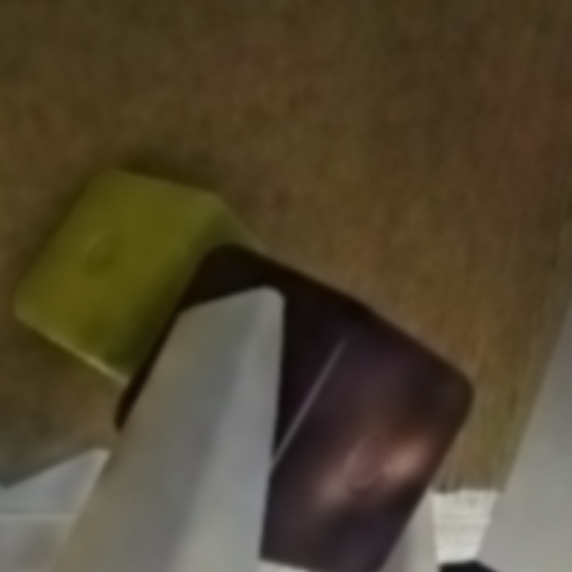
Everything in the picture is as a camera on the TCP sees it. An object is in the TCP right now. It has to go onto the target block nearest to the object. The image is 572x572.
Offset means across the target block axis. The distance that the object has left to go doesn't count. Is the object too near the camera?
Yes
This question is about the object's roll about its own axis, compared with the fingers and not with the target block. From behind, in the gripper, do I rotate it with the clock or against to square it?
with
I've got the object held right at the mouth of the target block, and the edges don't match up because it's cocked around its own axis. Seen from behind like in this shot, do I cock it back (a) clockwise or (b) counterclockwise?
a
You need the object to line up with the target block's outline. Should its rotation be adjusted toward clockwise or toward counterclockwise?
It should be adjusted toward clockwise.
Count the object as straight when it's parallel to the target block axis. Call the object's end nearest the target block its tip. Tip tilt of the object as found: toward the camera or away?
As found, the tip is tilted 9.3° away from the camera.
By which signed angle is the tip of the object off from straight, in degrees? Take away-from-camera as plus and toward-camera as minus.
+9.3°
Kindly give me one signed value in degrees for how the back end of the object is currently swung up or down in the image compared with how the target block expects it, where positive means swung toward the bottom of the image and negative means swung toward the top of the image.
+7.5°
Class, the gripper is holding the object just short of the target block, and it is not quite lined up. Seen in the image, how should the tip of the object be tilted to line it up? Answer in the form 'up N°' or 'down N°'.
down 7.5°
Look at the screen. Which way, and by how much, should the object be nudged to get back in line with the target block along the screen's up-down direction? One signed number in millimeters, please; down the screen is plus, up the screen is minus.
-6 mm
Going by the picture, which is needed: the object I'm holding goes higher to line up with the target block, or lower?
higher
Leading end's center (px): (230, 361)
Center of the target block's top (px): (220, 321)
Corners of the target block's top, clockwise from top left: (218, 193), (304, 288), (222, 433), (112, 363)
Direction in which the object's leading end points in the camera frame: [-0.56, -0.30, 0.77]
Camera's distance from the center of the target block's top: 12.8 cm
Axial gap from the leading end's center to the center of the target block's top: 7 mm
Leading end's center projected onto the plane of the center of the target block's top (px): (202, 349)
